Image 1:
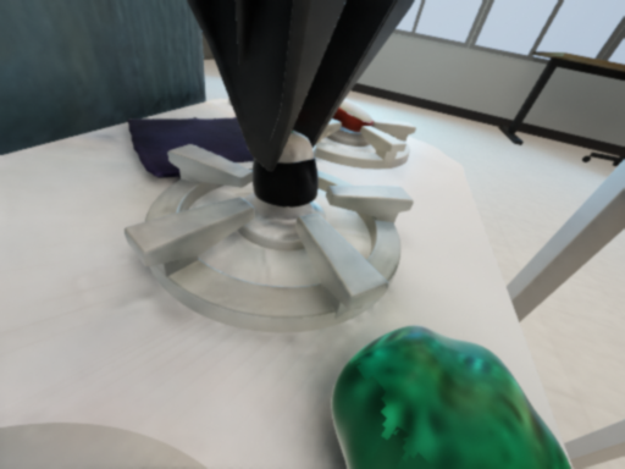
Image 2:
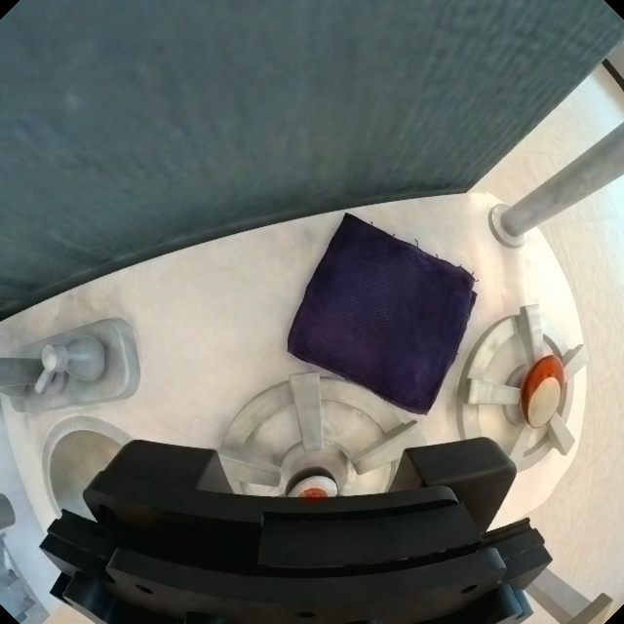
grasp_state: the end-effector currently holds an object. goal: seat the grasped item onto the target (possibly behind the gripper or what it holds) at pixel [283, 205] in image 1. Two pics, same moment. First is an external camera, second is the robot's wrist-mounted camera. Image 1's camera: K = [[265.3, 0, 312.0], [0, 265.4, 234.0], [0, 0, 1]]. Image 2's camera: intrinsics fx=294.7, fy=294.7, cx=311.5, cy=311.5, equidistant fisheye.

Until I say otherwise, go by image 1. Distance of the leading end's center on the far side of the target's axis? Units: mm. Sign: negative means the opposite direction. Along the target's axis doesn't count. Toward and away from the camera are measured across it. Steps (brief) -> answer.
Image 1: leading end at [284, 194], target at [283, 205]
Image 2: leading end at [309, 490], target at [317, 479]
Let g be the gap along the axis, d the offset away from image 1's camera, and s the offset to the right in image 1
s ≈ -0.5 mm
In image 1 it looks 5.3 mm out along the axis: 0.84 g + 0.54 d = 5.3
In image 2 it looks -5.8 mm across the axis (right is positive): 0.89 d + 0.45 s = -5.8
Solving: g = 10.3 mm, d = -6.3 mm
=> -6.3

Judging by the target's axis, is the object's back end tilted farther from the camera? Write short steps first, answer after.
If it were straight, the object would be seen about 60° from end-on
It's seen about 68° from end-on
Its back end leans 68 - 60 = 8° farther from the camera, so its leading end points closer to the camera
=> yes
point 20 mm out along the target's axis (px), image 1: [287, 170]
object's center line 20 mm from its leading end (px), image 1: [283, 152]
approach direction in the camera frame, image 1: [-0.16, 0.77, 0.61]
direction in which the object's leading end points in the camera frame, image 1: [-0.05, 0.86, 0.50]
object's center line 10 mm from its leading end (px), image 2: [311, 495]
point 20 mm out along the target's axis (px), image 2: [319, 493]
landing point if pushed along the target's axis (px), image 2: [309, 483]
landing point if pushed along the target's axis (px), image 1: [282, 211]

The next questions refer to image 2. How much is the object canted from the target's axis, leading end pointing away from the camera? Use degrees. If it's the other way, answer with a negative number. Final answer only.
9

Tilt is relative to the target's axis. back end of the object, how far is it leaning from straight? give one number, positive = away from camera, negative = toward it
-9°

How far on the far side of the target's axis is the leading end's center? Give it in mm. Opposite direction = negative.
2.6

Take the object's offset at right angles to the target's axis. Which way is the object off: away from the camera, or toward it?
away
